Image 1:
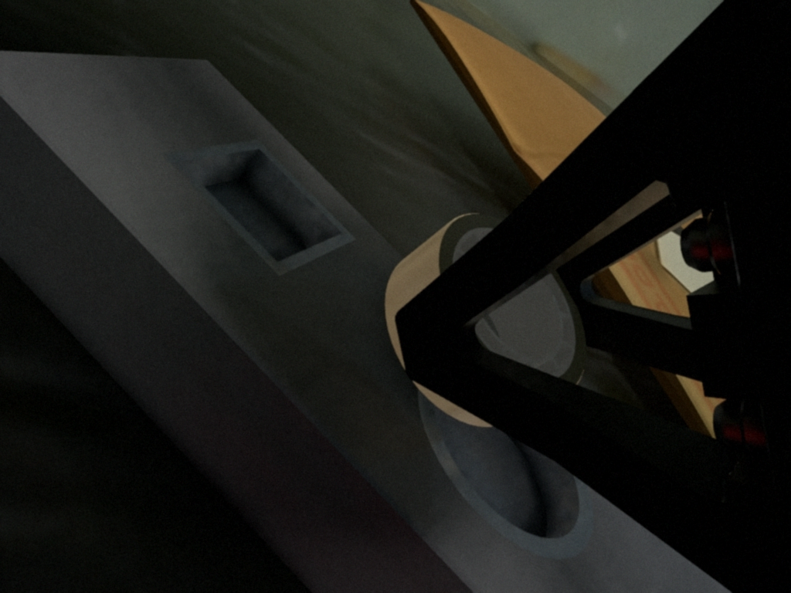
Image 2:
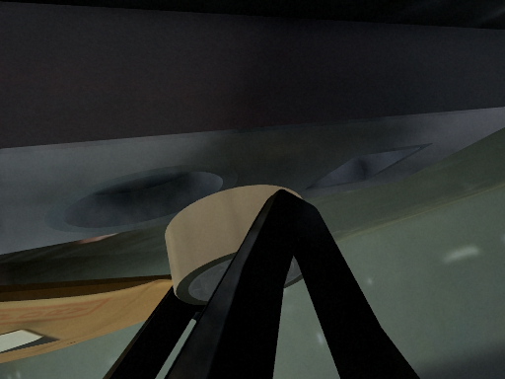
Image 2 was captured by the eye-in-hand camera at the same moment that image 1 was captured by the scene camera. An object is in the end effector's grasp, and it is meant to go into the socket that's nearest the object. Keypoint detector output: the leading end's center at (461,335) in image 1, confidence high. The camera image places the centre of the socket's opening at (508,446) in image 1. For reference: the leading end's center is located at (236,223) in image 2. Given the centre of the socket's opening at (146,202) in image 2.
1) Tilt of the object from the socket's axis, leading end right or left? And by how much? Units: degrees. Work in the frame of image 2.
right, 3 deg
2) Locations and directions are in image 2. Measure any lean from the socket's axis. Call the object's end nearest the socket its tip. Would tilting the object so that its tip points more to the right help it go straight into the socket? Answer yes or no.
no
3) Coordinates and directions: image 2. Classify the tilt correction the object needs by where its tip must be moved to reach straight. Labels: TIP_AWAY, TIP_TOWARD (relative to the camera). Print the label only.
TIP_TOWARD
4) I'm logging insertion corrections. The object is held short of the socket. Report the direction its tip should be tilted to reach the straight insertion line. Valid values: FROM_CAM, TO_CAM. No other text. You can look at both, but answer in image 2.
TO_CAM
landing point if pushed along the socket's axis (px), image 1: (431,363)
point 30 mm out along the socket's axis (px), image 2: (173,312)
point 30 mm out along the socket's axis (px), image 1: (610,366)
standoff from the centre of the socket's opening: 10 mm
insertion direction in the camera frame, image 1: [-0.60, 0.64, 0.47]
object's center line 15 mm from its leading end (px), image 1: (509,305)
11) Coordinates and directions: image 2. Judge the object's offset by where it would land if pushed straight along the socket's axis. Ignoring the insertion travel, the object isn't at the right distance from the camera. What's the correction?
Bring it closer to the camera.
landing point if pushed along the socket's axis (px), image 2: (226,191)
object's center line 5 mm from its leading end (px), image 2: (239,238)
